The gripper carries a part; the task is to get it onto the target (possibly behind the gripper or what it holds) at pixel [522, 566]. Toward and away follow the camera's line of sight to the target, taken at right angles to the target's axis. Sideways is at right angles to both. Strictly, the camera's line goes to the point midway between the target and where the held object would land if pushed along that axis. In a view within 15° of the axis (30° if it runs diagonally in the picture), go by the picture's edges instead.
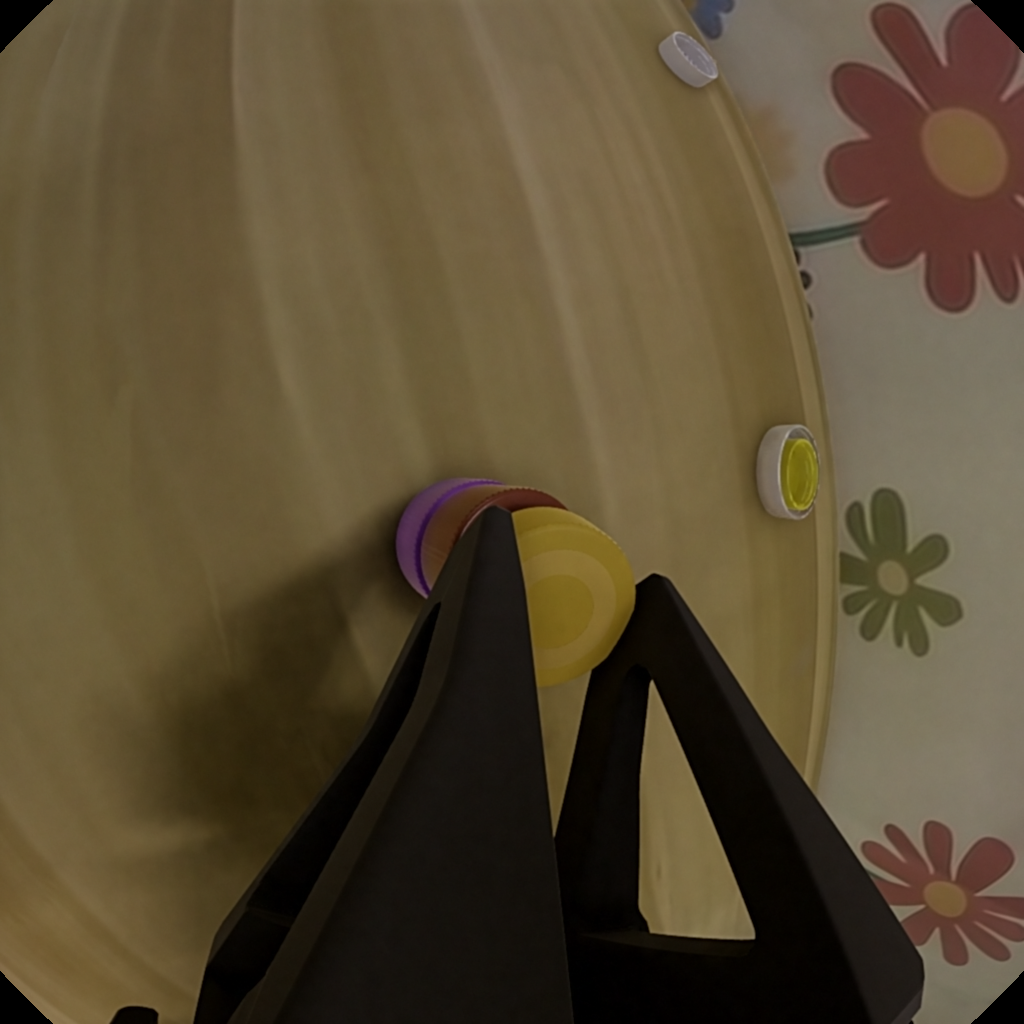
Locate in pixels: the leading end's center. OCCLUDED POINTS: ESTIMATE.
[536, 587]
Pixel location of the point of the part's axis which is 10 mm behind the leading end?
[554, 612]
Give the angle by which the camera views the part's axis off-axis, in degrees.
29
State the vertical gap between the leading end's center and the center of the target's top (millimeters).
5.6
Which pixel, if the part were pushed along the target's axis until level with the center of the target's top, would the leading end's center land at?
[521, 581]
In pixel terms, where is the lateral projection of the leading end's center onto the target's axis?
[537, 571]
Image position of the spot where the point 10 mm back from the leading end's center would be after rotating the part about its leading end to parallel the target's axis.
[568, 601]
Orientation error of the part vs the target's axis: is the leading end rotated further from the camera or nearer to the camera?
further
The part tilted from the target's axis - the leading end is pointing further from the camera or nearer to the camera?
further
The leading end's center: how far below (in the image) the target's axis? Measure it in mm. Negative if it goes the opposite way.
2.7
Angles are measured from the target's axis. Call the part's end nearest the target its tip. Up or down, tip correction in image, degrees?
Down 14°
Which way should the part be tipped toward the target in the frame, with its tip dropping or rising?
dropping
